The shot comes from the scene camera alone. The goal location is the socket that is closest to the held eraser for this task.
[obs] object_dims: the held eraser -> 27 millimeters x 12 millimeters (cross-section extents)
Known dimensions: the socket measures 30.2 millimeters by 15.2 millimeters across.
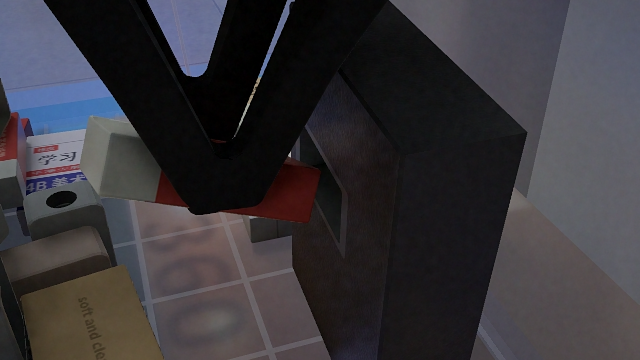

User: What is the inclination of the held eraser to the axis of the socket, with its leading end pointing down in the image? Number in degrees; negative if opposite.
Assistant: +18
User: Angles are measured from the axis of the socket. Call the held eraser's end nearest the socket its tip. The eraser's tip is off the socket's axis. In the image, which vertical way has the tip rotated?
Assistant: Down
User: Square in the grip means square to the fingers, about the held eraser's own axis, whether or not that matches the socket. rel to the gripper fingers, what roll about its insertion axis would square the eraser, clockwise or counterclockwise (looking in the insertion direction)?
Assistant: clockwise
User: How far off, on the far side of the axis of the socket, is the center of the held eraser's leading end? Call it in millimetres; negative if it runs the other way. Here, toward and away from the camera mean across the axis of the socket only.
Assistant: 0
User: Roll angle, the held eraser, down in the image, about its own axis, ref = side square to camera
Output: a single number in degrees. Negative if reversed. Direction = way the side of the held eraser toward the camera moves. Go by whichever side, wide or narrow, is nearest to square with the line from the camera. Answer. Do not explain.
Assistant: +8
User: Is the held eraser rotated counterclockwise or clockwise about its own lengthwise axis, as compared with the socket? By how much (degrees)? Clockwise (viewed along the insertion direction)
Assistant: 24° counterclockwise
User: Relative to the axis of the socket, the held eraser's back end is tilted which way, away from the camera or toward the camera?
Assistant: Toward
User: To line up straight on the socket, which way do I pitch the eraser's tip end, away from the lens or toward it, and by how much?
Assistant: Toward the lens, 15°
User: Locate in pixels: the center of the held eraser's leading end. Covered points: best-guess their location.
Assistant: (290, 184)
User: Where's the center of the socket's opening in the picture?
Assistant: (318, 178)
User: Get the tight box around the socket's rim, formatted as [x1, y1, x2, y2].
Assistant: [299, 117, 342, 245]
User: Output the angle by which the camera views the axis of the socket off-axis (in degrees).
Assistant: 75
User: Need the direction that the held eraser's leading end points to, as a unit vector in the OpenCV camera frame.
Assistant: [0.86, 0.15, 0.48]
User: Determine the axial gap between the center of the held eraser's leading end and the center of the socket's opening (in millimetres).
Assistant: 7
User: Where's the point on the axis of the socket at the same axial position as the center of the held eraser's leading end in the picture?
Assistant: (289, 184)
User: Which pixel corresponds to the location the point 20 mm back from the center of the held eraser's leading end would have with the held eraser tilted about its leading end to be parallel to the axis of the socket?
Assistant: (203, 200)
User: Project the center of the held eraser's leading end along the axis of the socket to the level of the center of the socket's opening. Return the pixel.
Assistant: (319, 178)
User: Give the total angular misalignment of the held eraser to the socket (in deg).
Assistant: 23
